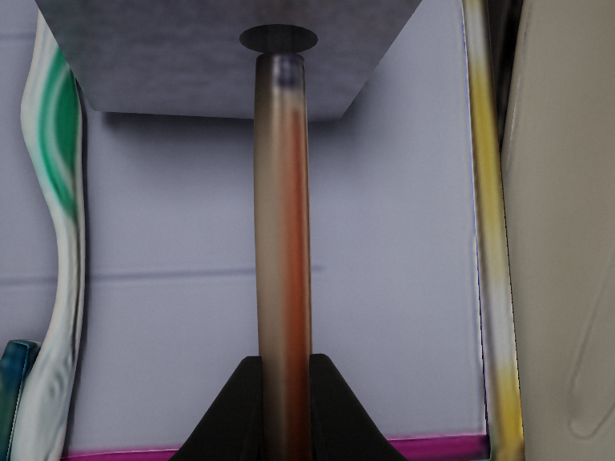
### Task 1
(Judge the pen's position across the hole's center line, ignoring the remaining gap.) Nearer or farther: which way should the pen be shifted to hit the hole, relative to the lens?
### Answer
Nearer
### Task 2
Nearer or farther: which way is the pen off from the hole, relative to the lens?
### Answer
Farther
